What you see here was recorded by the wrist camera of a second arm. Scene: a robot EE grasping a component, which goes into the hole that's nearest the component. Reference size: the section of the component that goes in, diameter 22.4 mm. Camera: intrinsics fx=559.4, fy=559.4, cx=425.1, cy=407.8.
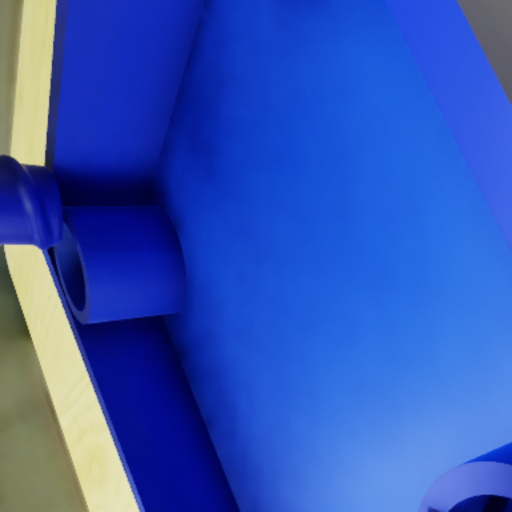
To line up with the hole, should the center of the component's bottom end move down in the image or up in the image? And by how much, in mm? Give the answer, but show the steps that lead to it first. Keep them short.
Leading end at [52, 207], hole at [70, 267]
Gap along the axis ≈ 0.8 mm
Pushed straight in, it lands at [56, 207]
Its miss has a component of 61.2 px up in the image
Scale that way ≈ 3.92 px/mm
Offset = 61.2 / 3.92 = 15.6 mm
=> Down, 15.6 mm

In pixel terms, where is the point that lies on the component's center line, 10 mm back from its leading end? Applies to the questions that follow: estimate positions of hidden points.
[7, 204]

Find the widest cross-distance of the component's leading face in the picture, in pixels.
81 px

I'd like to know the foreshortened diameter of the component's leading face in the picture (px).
19 px

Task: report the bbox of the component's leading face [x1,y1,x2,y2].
[42, 166, 63, 246]

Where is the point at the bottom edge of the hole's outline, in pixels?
[80, 311]

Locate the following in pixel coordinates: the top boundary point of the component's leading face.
[46, 166]

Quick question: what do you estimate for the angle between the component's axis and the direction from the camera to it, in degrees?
78°

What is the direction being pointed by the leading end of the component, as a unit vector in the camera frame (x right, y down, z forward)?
[0.72, -0.17, 0.68]
